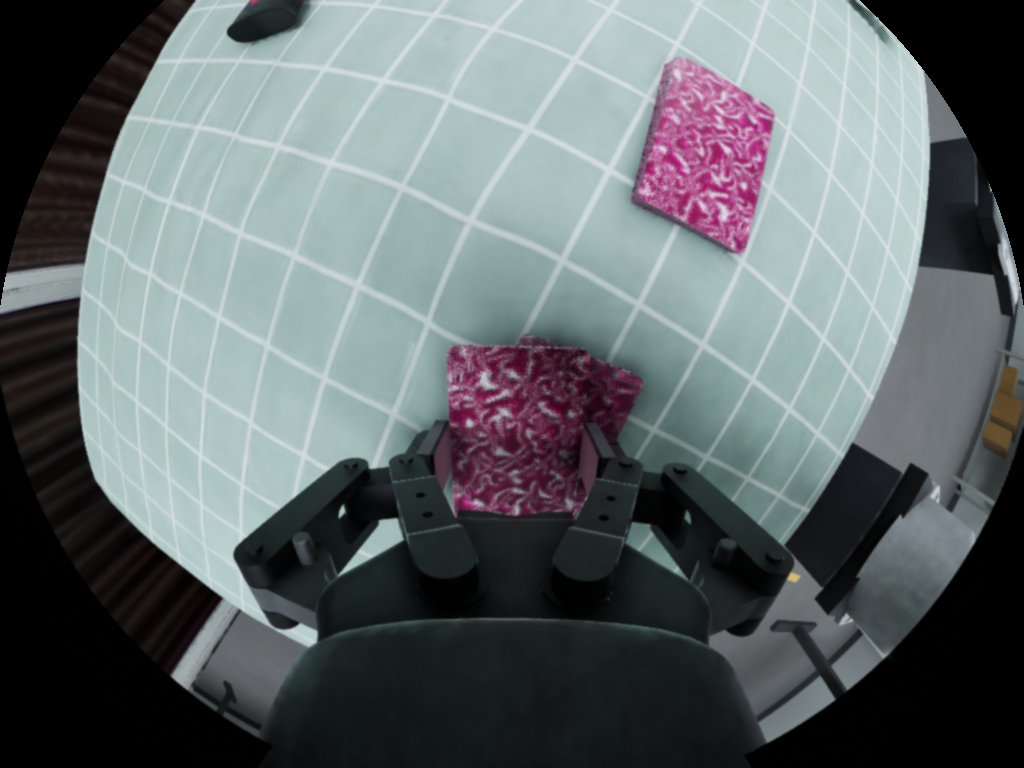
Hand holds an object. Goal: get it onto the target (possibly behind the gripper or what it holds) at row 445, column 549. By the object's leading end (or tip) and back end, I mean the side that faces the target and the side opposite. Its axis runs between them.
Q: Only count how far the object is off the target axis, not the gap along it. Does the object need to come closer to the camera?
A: No.
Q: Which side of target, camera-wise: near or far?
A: Near.
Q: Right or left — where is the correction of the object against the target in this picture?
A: Right
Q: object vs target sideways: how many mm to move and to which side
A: 15 mm, right
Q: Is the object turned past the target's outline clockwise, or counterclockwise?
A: counterclockwise
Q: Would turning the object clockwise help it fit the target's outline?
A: Yes.
